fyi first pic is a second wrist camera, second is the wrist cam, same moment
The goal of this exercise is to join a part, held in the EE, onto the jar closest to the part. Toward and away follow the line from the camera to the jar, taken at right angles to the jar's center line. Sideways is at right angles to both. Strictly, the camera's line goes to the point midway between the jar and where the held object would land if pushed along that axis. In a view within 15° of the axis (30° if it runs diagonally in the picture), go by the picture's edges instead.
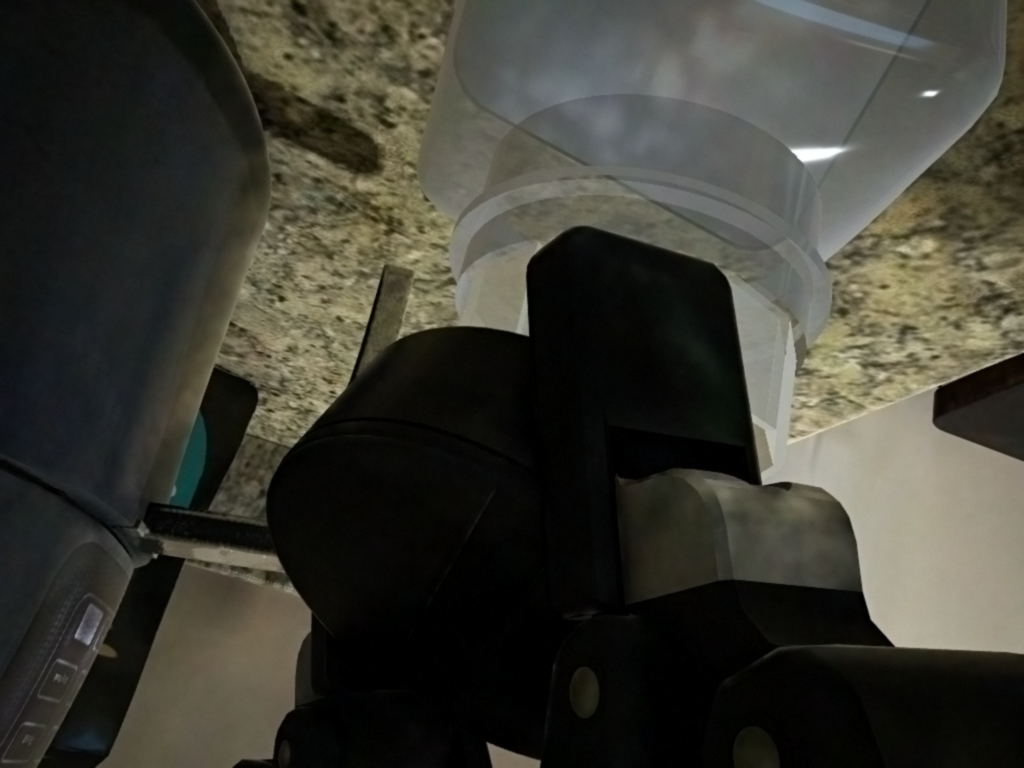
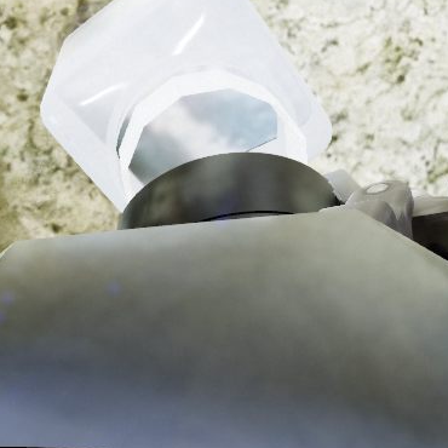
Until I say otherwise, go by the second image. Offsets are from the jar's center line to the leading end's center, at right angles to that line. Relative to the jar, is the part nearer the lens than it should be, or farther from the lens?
Farther

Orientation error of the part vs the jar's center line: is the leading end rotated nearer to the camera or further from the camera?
nearer
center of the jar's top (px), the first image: (606, 435)
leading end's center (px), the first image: (539, 496)
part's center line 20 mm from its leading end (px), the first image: (460, 621)
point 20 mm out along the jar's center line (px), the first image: (578, 579)
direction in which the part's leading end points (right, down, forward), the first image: [0.46, -0.62, 0.64]
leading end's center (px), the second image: (229, 231)
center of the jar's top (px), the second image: (217, 175)
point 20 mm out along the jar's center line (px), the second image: (232, 207)
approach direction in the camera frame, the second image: [-0.18, -0.49, 0.85]
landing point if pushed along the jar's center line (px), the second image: (220, 210)
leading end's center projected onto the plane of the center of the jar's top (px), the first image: (558, 406)

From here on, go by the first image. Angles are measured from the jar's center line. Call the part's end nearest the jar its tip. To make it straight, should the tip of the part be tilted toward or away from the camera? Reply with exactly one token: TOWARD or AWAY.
TOWARD

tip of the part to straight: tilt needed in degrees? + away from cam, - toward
-20.3°
